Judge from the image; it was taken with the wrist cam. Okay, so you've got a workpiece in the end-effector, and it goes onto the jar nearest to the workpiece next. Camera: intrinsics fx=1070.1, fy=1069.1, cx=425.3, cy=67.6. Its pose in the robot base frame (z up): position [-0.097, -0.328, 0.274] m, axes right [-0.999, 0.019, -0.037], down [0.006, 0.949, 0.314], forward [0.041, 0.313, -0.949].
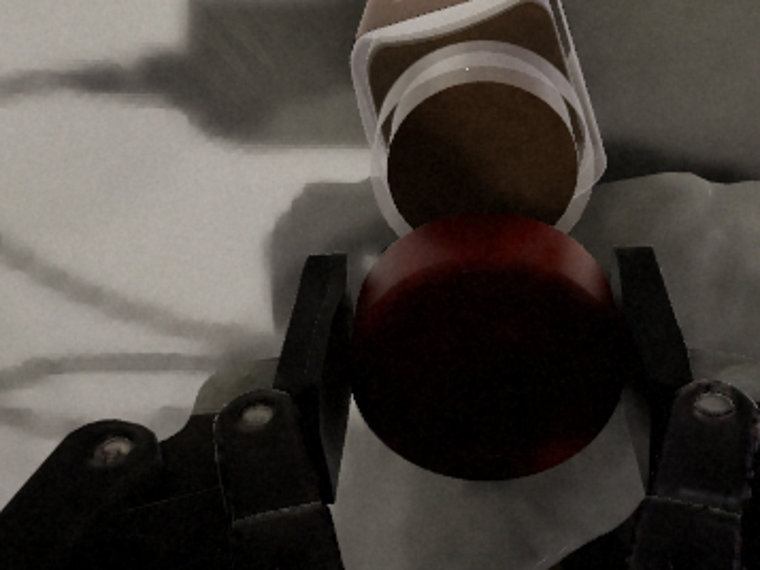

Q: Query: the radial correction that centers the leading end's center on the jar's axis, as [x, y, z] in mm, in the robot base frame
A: [0.2, -24.6, 0.0]

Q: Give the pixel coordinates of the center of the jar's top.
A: (482, 171)

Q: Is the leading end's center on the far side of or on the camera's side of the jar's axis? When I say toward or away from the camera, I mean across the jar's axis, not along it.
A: Far side

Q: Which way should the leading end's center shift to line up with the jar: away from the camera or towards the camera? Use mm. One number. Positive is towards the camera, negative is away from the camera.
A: 25

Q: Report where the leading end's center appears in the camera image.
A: (484, 322)

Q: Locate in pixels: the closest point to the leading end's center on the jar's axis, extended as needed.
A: (483, 190)

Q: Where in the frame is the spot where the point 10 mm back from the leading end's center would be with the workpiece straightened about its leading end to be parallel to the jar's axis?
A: (485, 355)

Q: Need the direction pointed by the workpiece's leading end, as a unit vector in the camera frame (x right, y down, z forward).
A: [0.04, -0.39, 0.92]

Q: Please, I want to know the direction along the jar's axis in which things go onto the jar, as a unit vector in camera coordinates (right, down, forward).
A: [0.04, -0.31, 0.95]

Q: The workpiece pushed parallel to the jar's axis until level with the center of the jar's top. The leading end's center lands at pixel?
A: (484, 299)

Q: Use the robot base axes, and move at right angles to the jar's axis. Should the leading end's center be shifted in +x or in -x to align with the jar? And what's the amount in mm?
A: 0 mm

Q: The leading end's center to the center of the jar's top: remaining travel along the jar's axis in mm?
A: 8 mm

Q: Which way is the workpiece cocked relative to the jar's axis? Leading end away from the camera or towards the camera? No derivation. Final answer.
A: Towards

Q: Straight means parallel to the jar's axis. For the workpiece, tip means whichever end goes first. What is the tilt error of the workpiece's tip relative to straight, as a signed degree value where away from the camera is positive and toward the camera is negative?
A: -4°

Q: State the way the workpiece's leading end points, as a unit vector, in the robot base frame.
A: [0.00, -0.08, -1.00]

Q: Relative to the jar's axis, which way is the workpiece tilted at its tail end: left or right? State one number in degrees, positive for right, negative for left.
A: 0

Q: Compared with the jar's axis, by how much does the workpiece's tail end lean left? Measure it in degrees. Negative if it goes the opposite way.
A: 0

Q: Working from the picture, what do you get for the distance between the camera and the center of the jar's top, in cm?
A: 18.3 cm

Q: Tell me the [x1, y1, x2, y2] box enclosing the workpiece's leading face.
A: [355, 210, 615, 423]

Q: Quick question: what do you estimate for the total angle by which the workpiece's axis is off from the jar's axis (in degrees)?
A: 4
